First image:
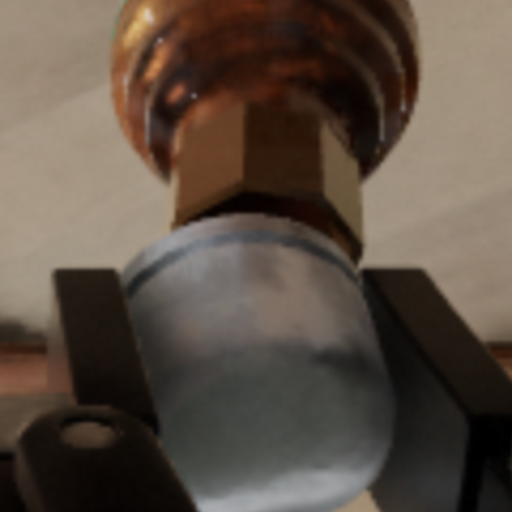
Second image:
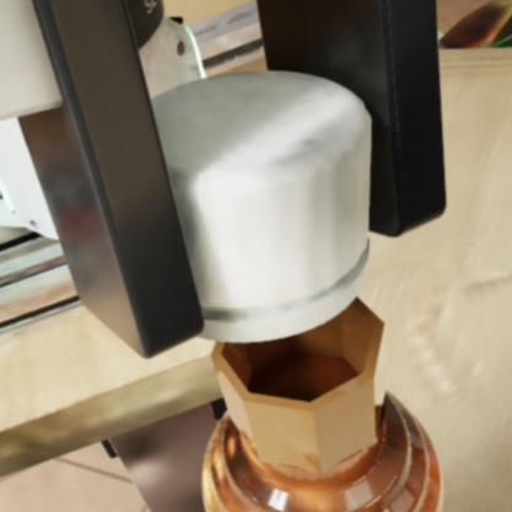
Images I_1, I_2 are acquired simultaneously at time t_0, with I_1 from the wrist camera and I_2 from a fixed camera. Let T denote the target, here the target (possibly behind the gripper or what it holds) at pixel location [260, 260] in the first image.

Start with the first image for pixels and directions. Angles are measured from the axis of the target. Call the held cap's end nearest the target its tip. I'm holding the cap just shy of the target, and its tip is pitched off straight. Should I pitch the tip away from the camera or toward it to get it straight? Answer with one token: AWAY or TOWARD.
TOWARD
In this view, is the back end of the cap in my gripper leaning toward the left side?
No
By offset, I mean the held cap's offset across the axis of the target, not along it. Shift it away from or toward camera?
Away
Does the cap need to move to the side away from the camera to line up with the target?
Yes
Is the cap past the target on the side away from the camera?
No
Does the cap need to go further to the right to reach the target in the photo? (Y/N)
Y
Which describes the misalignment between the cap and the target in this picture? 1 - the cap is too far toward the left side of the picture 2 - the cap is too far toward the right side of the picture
1
